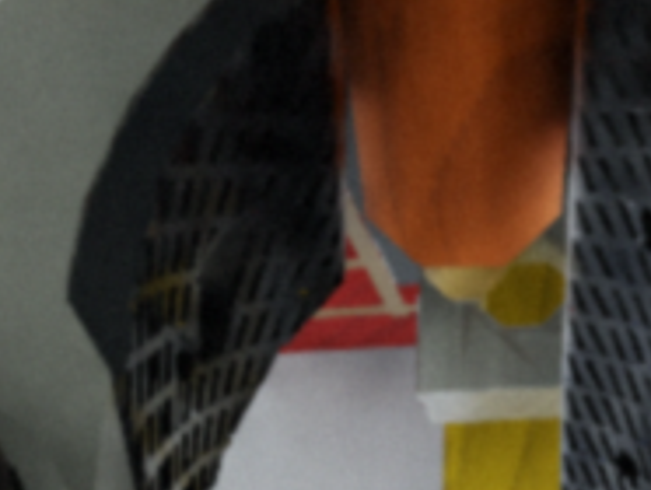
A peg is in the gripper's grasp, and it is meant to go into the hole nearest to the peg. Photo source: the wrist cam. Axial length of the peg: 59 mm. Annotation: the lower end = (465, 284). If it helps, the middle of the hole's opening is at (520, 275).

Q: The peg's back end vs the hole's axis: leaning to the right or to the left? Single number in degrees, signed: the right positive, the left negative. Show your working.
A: Lower end at (465, 284)
30 mm back along its center line: (461, 66)
If it were straight, that would be at (382, 90)
The difference has a component of 82.2 px to the right
At about 16.59 px/mm, that's 82.2 / 16.59 = 5.0 mm
Its back end leans asin(5.0 / 30) = 10° that way, so its lower end points to the left
So: 10
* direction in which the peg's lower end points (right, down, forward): [-0.01, 0.57, 0.82]
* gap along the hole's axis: 0.6 mm
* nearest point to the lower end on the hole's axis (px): (519, 272)
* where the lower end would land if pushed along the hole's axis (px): (466, 287)
